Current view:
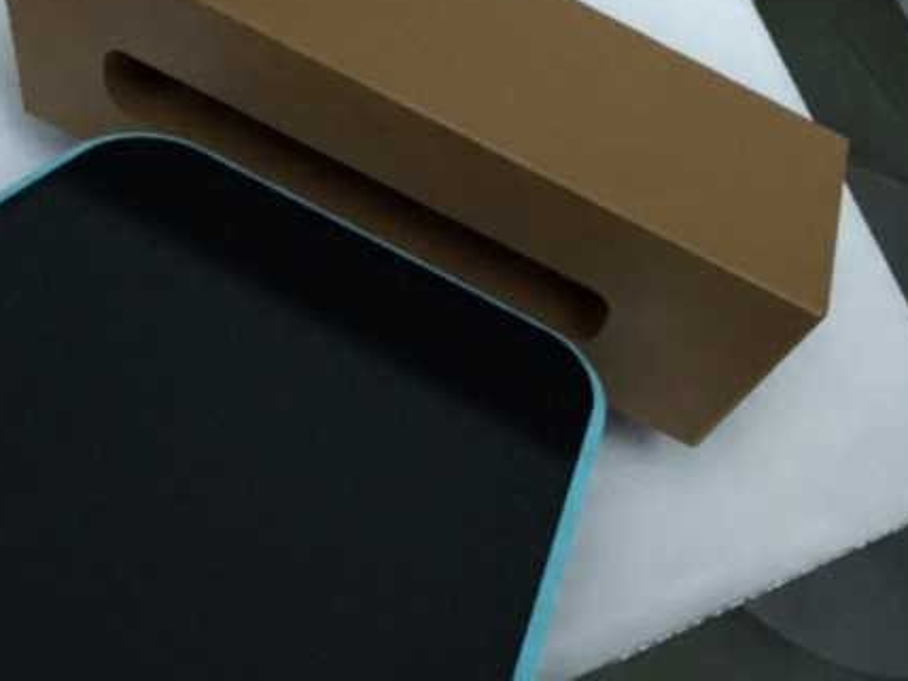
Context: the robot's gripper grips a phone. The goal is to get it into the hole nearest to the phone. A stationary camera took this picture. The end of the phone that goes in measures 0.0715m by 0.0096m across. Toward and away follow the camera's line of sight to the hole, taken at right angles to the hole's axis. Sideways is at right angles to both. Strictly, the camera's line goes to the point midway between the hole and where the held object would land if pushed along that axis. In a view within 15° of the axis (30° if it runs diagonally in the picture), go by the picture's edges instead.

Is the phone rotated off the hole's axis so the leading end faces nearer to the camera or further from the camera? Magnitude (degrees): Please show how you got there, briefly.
If it were straight, the phone would be seen about 55° from end-on
It's seen about 43° from end-on
Its back end leans 55 - 43 = 12° nearer to the camera, so its leading end points further from the camera
So: further, 12 degrees

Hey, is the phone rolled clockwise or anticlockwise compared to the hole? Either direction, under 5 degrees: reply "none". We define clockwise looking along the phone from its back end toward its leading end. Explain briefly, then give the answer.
Across its leading end, its midline runs from (167, 148) to (573, 358)
Matched to the hole, that would run from (166, 154) to (576, 353)
So it's rolled about 2° clockwise
So: none

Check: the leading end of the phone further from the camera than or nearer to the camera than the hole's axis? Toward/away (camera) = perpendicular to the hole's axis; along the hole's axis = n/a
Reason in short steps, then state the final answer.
Leading end at (373, 255), hole at (356, 200)
Gap along the axis ≈ 3.0 mm
Pushed straight in, it lands at (384, 240)
Its miss has a component of 15.9 px further from the camera
Scale that way ≈ 4.65 px/mm
Offset = 15.9 / 4.65 = 3.4 mm
So: further

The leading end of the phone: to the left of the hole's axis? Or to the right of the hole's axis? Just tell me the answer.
right
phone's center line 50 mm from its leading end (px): (109, 598)
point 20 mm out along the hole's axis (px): (267, 312)
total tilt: 12 degrees
